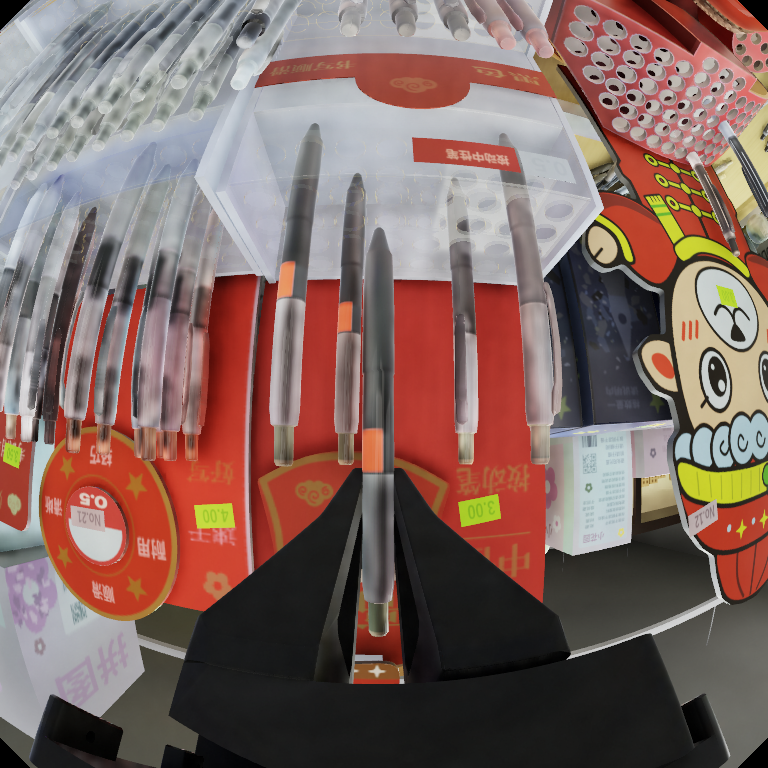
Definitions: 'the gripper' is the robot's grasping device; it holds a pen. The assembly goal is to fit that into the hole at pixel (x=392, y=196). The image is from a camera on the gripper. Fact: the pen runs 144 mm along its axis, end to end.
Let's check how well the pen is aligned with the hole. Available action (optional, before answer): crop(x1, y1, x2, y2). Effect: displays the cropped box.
crop(290, 150, 460, 320)
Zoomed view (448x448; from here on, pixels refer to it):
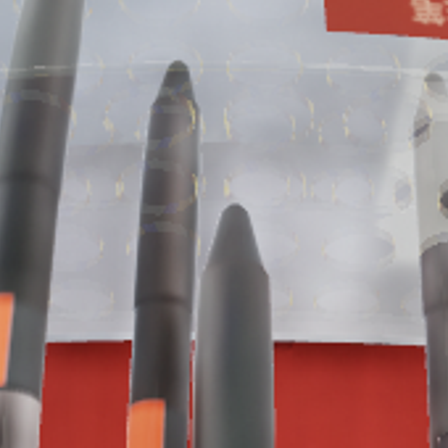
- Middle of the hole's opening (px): [269, 122]
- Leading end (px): [234, 208]
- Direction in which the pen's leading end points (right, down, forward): [0.00, -0.97, 0.24]
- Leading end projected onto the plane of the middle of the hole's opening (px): [235, 160]
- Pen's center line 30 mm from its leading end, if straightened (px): [233, 387]
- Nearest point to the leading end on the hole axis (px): [270, 170]

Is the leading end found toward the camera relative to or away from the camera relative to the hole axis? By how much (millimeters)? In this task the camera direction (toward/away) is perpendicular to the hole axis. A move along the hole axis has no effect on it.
Away, 9.1 mm

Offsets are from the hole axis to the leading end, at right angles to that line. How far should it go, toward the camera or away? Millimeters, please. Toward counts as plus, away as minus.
+9.1 mm
